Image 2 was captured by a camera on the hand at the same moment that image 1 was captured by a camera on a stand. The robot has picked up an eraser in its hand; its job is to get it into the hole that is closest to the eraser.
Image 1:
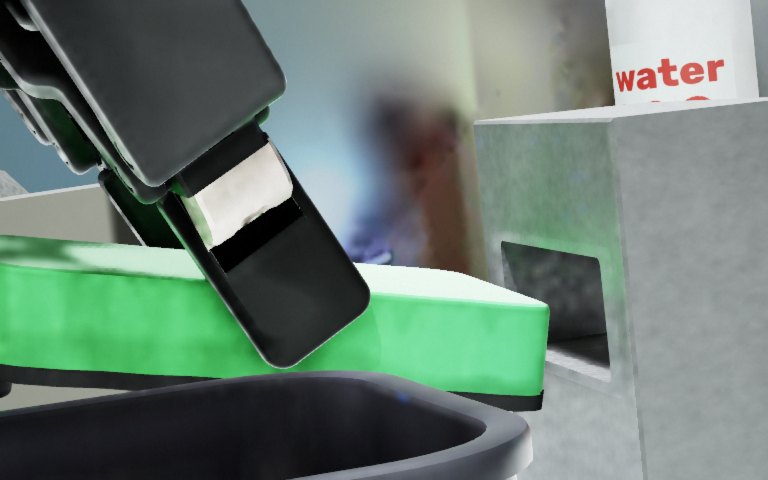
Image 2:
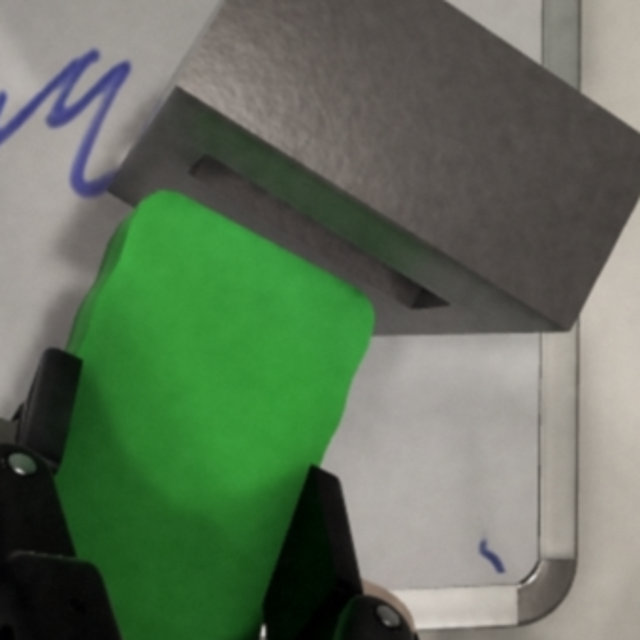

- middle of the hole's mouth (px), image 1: [551, 306]
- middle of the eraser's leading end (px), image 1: [503, 337]
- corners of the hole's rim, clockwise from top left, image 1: [499, 240], [600, 258], [611, 383], [510, 347]
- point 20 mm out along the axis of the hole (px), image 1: [453, 320]
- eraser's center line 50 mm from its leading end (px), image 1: [261, 321]
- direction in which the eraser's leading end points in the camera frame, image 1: [0.94, 0.08, 0.33]
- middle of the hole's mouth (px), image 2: [316, 237]
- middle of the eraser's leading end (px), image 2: [255, 250]
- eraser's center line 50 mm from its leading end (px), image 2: [167, 468]
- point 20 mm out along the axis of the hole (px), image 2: [270, 320]
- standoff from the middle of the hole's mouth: 8 mm
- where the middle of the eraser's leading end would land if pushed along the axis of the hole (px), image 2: [273, 219]
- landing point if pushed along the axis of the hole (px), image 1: [539, 332]
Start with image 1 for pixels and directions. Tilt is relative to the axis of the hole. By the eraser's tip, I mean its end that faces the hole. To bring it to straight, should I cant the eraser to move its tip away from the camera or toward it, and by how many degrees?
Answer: Tip toward the camera, 6°
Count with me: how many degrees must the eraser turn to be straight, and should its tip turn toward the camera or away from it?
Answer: 6 degrees, toward the camera.
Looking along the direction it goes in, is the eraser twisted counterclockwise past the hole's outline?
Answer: No.
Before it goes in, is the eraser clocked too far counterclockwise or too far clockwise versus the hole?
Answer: clockwise
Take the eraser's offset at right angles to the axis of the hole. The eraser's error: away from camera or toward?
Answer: Away from the camera.
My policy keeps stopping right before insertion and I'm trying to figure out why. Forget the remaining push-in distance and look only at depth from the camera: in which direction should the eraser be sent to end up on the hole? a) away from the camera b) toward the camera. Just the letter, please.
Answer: b
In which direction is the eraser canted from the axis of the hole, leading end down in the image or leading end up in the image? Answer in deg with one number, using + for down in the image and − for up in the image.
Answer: 11
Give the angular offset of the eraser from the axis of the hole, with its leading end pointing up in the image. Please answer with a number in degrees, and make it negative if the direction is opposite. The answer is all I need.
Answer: -11
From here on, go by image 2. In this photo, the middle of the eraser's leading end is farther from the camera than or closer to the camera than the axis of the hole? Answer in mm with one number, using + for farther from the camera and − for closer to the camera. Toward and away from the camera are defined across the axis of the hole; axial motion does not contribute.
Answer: 4
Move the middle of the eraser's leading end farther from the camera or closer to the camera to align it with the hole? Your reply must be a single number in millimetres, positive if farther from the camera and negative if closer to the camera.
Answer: -4
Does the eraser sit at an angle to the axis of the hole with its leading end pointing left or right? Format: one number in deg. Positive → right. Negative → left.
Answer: -7
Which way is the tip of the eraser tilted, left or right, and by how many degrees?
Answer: Left, 7 degrees
